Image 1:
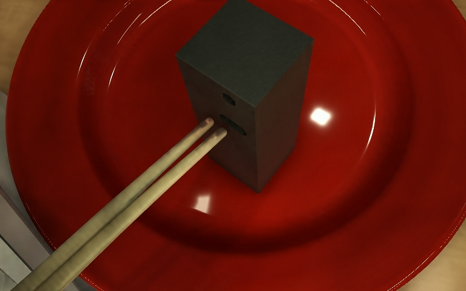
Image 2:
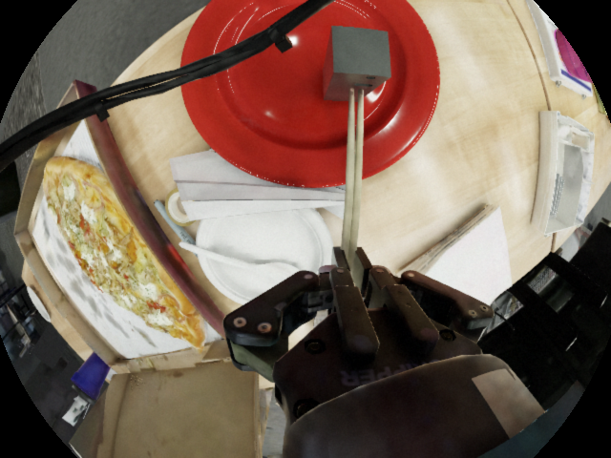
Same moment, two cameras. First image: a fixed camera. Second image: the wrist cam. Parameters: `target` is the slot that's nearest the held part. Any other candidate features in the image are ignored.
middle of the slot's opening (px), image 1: [233, 124]
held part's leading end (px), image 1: [218, 124]
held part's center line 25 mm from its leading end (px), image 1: [171, 167]
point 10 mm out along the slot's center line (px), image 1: [216, 144]
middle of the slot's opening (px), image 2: [363, 84]
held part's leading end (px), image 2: [356, 88]
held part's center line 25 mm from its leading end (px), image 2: [355, 121]
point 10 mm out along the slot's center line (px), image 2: [363, 98]
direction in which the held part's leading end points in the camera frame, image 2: [0.04, -0.97, -0.24]
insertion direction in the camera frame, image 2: [-0.02, -0.92, -0.38]
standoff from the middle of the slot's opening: 3.0 mm
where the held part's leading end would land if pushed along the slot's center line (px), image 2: [356, 84]
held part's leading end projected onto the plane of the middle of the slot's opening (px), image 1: [223, 119]

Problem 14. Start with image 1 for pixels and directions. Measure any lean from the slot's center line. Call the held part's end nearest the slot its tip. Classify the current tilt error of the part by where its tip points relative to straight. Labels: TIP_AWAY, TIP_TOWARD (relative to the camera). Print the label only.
TIP_AWAY

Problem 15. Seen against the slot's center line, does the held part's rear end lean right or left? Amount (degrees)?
6 degrees left

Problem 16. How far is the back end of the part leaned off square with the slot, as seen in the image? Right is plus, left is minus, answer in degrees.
-6°

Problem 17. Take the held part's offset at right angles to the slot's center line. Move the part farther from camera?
No
